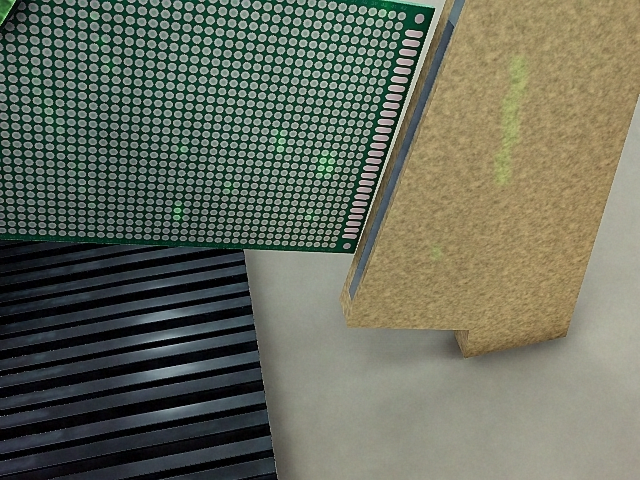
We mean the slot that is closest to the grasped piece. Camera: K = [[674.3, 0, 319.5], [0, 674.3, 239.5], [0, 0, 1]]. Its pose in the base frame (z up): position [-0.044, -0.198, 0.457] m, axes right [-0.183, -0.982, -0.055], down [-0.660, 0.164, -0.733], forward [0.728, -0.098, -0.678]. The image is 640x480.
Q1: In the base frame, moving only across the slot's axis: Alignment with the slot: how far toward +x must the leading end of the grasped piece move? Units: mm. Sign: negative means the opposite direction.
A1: -7.1
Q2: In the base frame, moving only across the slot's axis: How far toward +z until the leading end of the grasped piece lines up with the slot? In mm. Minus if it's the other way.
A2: -1.7
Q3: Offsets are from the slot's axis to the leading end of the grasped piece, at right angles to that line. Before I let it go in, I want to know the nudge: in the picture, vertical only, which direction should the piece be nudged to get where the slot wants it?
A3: Down
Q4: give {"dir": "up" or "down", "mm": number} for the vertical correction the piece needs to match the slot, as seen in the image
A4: {"dir": "down", "mm": 5.3}
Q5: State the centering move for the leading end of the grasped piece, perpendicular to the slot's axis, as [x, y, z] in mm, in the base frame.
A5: [-7.1, 0.5, -1.7]
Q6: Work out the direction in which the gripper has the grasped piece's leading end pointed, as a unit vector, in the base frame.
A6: [0.00, -0.96, -0.28]
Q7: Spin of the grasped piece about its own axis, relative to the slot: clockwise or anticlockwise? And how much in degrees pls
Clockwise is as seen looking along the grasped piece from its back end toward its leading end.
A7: anticlockwise, 1°
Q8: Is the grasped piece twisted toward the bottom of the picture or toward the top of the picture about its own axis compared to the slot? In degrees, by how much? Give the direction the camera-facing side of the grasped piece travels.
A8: up, 1°
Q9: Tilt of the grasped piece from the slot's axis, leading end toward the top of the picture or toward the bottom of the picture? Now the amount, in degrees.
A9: up, 1°
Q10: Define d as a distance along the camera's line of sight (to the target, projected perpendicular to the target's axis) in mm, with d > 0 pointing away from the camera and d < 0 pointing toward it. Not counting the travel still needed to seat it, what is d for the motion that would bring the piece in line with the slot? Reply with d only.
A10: -5.1
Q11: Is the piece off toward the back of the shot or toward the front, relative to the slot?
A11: Toward the back
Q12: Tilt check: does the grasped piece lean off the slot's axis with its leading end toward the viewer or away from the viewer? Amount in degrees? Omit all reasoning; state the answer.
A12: 0°
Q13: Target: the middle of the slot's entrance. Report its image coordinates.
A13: [398, 165]
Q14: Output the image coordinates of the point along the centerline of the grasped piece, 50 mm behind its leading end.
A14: [211, 129]
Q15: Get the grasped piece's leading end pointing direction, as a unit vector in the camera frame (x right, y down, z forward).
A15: [0.96, 0.04, 0.29]
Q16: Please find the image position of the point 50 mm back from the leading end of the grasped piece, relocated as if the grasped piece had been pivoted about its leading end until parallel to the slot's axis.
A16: [211, 126]
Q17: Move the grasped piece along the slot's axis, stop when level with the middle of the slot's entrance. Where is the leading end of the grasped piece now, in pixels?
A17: [393, 145]
